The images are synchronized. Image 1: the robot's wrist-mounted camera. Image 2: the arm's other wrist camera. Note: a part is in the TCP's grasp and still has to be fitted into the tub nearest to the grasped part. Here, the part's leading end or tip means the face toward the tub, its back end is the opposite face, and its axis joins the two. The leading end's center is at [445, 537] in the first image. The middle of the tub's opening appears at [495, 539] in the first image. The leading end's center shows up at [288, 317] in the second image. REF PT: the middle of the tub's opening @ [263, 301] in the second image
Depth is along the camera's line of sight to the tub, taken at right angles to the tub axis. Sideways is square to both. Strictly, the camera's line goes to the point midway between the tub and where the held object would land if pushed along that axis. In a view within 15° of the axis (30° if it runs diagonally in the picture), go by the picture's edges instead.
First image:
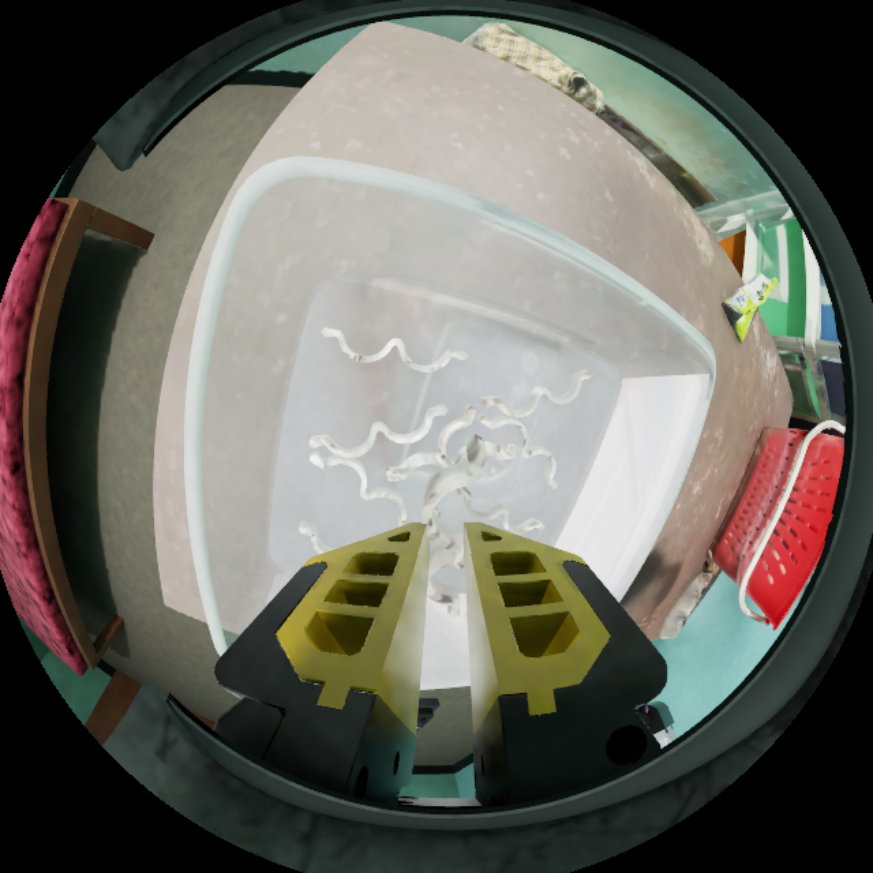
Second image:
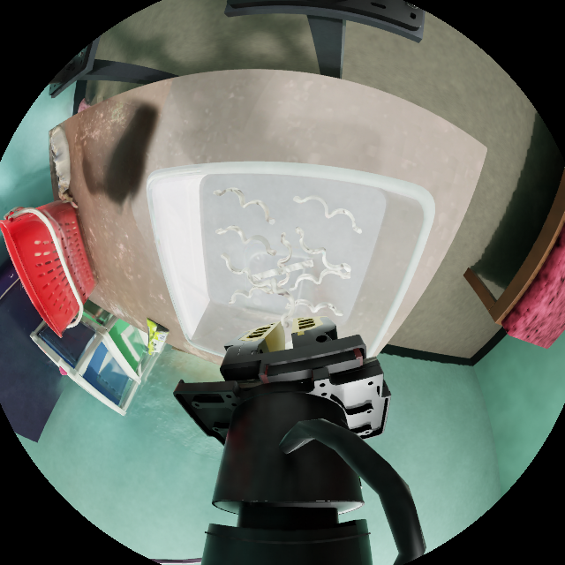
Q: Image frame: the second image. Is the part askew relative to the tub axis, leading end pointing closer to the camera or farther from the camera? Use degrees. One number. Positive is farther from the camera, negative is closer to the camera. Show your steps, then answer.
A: Leading end at [288, 317]
10 mm back along its center line: [287, 324]
If it were straight, that would be at [285, 325]
The difference has a component of 2.0 px closer to the camera
At about 0.82 px/mm, that's 2.0 / 0.82 = 2.4 mm
Its back end leans asin(2.4 / 10) = 14° that way, so its leading end points farther from the camera
=> 14
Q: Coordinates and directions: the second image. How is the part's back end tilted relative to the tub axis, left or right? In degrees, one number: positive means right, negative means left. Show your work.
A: Leading end at [288, 317]
10 mm back along its center line: [287, 324]
If it were straight, that would be at [285, 325]
The difference has a component of 1.4 px right
At about 1.2 px/mm, that's 1.4 / 1.2 = 1.2 mm
Its back end leans asin(1.2 / 10) = 7° that way, so its leading end points left
=> 7
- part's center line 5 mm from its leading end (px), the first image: [445, 548]
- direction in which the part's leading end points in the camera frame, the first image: [0.01, -0.45, 0.89]
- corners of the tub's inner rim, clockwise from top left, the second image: [145, 180], [428, 200], [352, 381], [190, 345]
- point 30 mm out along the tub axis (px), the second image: [252, 324]
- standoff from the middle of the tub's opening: 9.3 mm
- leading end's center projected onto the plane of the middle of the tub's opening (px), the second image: [290, 310]
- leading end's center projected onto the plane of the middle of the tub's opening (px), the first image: [439, 523]
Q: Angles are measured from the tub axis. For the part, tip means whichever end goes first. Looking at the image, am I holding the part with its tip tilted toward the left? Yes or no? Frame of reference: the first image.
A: No
